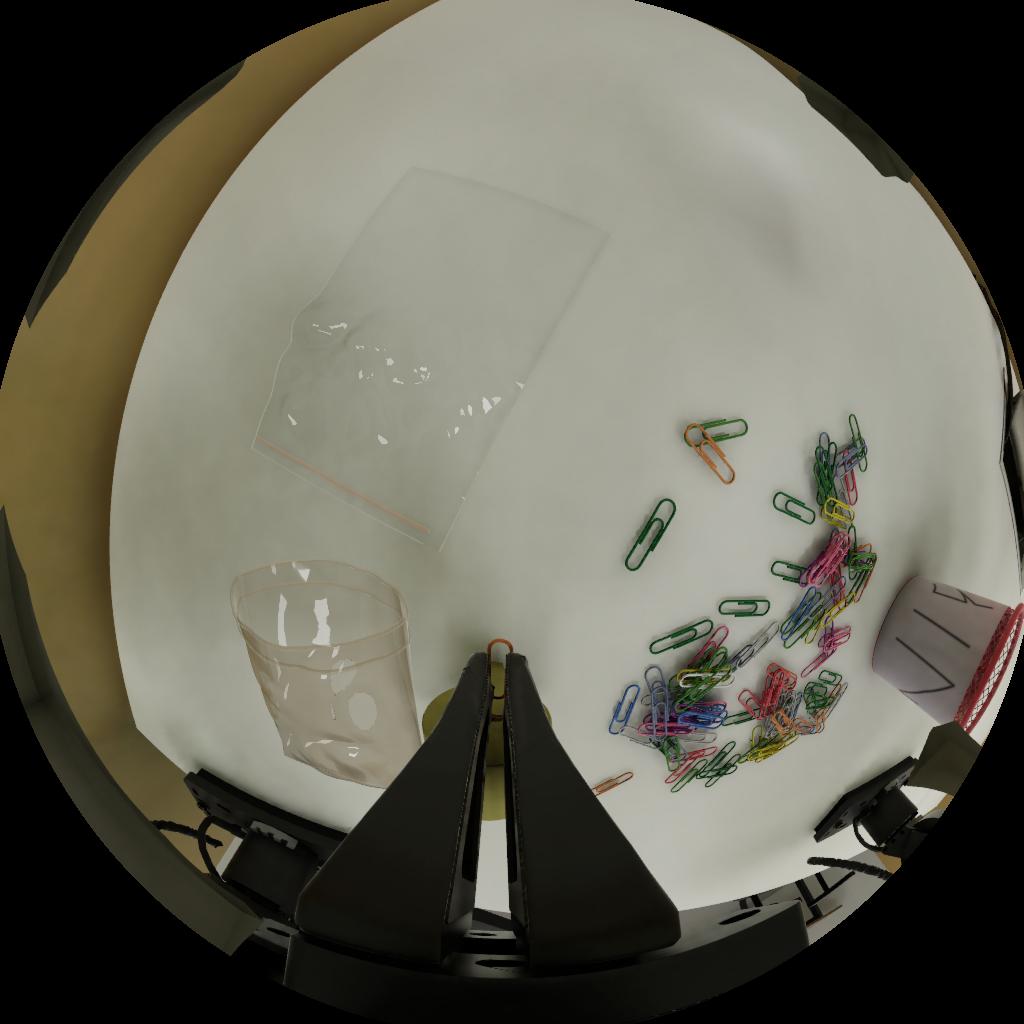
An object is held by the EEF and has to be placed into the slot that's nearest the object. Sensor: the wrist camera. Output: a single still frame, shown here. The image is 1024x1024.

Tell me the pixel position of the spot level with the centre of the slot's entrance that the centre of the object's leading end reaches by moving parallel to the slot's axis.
(496, 728)

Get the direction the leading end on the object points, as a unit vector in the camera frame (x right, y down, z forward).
[-0.04, 0.96, 0.28]

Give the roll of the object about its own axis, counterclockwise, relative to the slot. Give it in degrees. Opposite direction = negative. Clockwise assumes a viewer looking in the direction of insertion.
-2

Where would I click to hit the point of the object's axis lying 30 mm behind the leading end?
(498, 642)

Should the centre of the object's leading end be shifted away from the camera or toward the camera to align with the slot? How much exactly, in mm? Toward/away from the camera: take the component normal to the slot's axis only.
Away, 5 mm

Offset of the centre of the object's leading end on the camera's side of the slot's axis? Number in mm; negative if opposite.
+5

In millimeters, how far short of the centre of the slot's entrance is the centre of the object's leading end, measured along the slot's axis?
5 mm

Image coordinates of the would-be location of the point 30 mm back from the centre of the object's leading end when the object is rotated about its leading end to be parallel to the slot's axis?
(498, 635)

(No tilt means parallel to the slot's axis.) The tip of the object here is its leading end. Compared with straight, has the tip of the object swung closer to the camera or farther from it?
farther

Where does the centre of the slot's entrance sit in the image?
(487, 718)

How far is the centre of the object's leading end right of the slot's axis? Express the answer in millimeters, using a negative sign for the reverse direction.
+3

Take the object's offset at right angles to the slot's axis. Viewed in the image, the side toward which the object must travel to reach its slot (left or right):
Left

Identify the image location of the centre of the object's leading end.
(496, 717)
